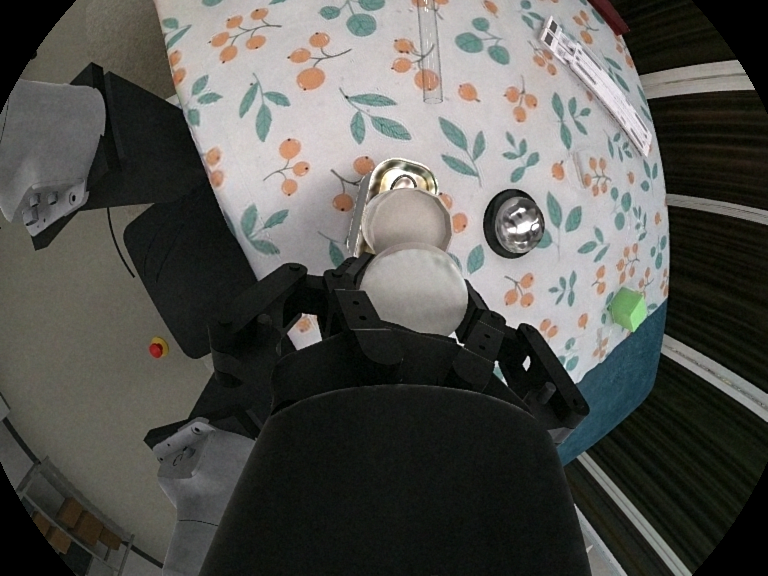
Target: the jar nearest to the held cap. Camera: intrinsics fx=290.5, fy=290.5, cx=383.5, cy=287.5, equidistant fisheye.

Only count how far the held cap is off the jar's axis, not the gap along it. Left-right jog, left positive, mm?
-4 mm
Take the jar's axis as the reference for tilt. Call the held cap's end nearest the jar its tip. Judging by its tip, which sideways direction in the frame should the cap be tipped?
Left
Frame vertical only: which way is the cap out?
Toward the bottom
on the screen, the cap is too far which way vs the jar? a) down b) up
a
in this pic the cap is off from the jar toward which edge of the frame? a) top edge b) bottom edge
b
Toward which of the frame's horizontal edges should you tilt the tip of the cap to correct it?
Toward the bottom edge
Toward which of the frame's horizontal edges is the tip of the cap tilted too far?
Toward the top edge
